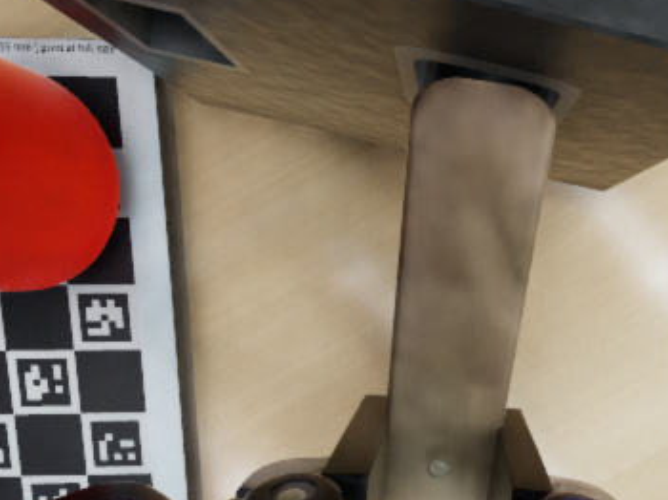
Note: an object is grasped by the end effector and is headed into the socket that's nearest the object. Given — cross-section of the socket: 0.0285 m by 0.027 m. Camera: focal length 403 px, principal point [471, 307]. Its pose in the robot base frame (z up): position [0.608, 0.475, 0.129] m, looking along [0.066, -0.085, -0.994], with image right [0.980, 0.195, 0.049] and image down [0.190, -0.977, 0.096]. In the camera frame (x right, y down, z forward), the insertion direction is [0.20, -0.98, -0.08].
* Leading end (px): [483, 105]
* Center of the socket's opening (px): [482, 105]
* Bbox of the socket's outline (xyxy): [414, 59, 557, 136]
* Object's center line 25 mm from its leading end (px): [468, 231]
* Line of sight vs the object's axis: 69°
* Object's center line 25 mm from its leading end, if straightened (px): [459, 229]
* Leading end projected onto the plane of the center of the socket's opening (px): [484, 98]
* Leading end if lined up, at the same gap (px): [481, 112]

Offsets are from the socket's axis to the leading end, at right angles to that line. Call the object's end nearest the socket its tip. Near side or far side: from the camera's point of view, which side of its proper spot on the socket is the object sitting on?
Near side

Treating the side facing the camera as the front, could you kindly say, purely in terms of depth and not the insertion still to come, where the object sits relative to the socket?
In front of it

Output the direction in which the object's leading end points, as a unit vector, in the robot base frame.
[-0.07, 1.00, 0.01]

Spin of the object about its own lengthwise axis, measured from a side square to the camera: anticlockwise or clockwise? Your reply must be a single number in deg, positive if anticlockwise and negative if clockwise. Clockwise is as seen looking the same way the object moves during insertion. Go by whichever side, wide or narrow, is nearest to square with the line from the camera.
-2

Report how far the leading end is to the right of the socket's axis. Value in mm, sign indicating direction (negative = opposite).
0

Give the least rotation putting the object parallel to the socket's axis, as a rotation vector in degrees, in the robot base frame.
[0, 0, -4]

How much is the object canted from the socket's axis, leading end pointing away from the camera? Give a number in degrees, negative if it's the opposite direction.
0

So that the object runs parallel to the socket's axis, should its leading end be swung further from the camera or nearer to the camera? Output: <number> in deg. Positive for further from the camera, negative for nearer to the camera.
0

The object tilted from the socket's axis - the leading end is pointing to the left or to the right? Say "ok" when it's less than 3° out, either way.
Left

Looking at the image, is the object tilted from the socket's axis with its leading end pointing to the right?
No

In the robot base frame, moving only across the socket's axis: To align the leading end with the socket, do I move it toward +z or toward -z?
-z
